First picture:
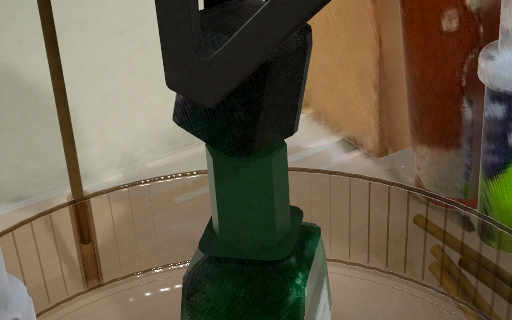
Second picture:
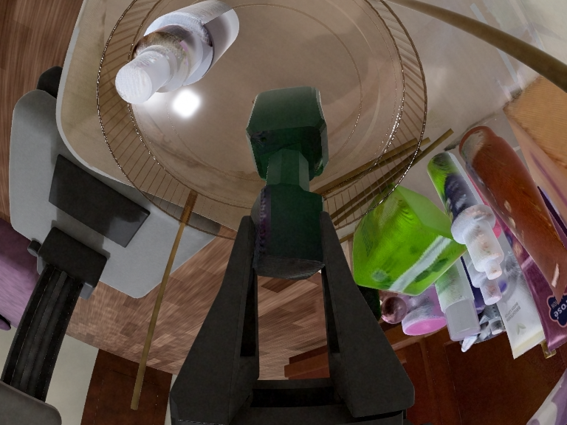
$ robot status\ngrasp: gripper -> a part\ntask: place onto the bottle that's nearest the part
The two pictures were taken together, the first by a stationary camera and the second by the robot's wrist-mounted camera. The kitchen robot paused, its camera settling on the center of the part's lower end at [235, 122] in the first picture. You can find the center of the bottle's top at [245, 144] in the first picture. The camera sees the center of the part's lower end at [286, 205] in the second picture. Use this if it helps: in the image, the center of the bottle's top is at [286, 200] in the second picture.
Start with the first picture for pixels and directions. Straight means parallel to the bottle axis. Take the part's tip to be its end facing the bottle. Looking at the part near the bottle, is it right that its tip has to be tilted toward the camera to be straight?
Yes

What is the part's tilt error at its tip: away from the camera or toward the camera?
The tip is off by 4° away from the camera.

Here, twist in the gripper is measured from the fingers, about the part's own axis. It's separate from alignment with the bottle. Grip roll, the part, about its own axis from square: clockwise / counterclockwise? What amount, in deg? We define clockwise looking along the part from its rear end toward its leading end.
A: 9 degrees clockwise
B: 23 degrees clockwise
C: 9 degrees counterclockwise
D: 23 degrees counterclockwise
B

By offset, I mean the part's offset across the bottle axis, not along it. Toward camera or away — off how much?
1.4 mm away from the camera.

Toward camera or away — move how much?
1.4 mm toward the camera.

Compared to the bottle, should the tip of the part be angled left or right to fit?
Right.

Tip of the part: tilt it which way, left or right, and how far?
12° to the right

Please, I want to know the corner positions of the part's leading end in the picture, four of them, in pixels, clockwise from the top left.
[163, 116], [233, 87], [305, 128], [237, 162]

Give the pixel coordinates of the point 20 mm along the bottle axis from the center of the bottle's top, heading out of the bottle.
[241, 82]

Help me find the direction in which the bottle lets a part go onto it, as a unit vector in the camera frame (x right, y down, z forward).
[0.06, 0.86, 0.50]

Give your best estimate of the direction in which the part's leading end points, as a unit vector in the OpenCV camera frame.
[-0.15, 0.83, 0.54]

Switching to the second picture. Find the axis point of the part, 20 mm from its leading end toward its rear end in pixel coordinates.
[286, 243]

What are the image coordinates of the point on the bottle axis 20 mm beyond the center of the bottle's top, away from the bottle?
[285, 231]

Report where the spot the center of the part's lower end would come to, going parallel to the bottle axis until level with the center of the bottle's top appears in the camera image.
[286, 196]

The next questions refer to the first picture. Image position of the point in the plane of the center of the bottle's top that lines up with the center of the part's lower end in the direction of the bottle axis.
[236, 142]

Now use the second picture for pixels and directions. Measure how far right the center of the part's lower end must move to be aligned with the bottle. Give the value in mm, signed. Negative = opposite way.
-0.2

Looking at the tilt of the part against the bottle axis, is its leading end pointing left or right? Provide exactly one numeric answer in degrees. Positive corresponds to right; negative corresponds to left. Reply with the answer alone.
-2
